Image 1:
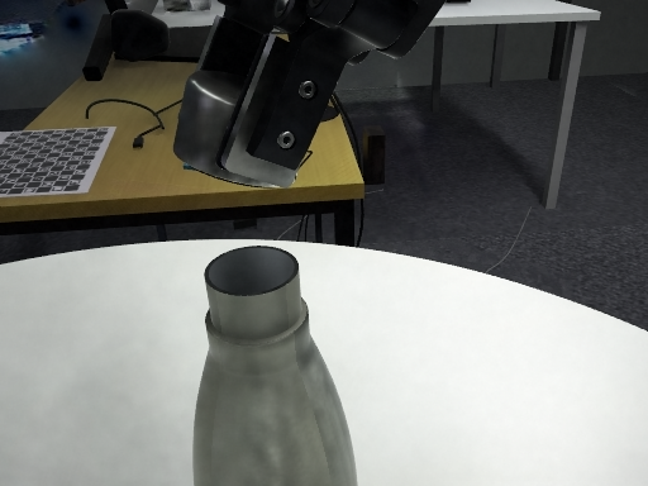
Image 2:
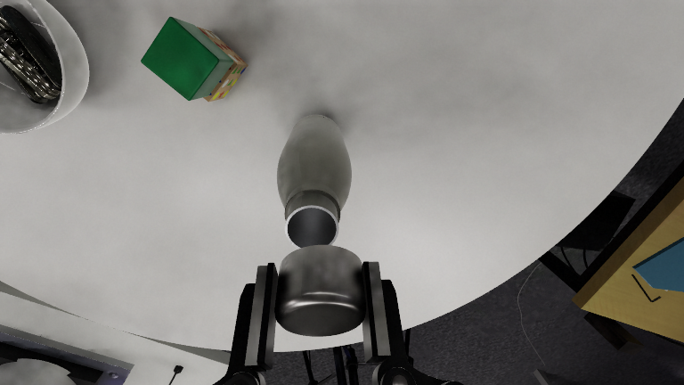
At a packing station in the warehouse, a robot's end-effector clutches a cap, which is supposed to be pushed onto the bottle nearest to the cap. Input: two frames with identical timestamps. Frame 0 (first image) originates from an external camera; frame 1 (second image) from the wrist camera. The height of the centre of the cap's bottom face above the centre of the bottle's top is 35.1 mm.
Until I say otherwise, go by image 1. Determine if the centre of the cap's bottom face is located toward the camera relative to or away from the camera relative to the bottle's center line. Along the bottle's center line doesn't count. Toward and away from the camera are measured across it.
Away

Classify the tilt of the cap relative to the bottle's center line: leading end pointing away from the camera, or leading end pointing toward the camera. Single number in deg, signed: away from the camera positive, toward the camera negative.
-6

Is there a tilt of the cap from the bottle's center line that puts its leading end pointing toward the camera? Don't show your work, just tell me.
Yes

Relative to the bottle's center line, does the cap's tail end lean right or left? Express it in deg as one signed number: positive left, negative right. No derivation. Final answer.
-19

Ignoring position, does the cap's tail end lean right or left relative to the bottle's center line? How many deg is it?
Right, 19°

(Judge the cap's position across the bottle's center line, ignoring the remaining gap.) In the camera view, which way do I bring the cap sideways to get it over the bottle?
To the right
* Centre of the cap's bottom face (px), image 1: [234, 167]
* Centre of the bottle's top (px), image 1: [251, 268]
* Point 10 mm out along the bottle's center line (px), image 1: [248, 243]
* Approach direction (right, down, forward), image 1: [0.03, 0.87, 0.50]
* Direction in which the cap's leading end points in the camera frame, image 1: [-0.28, 0.90, 0.34]
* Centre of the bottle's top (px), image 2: [312, 229]
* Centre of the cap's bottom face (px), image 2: [321, 266]
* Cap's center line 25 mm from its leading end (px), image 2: [321, 319]
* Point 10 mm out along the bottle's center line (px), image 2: [311, 238]
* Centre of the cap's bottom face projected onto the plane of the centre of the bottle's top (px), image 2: [321, 229]
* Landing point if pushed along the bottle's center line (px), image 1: [245, 261]

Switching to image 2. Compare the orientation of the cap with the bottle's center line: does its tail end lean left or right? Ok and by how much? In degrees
Right, 1°

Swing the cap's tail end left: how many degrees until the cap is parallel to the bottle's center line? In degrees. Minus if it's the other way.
1

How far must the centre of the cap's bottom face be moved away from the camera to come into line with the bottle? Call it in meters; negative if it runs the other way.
0.000
